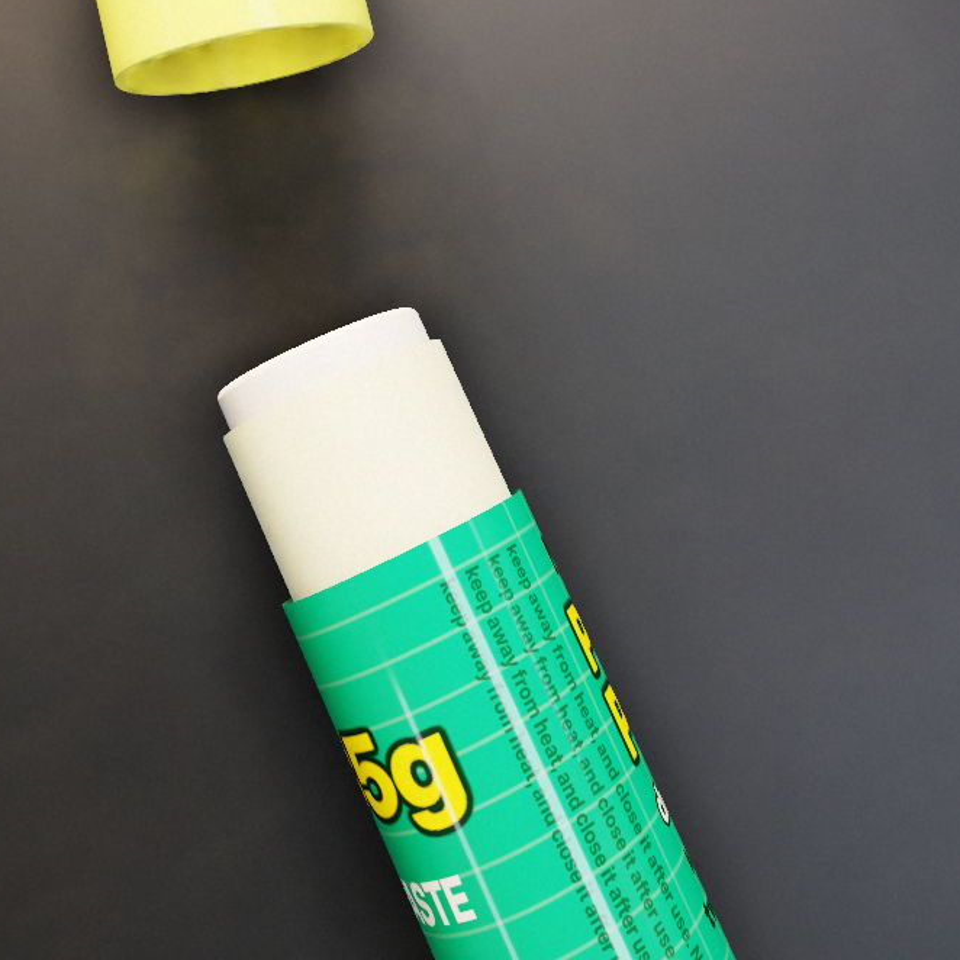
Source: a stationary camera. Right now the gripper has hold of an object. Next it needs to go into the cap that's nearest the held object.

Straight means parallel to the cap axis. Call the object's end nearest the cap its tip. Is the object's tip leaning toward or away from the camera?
It's leaning away from the camera.

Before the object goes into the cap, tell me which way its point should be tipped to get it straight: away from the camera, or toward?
Toward

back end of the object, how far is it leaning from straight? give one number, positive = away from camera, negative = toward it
-6.8°

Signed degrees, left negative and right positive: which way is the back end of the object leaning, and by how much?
+10.5°

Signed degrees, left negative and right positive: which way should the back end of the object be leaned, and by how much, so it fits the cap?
-10.5°

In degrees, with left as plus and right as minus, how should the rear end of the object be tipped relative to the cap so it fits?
+10.5°
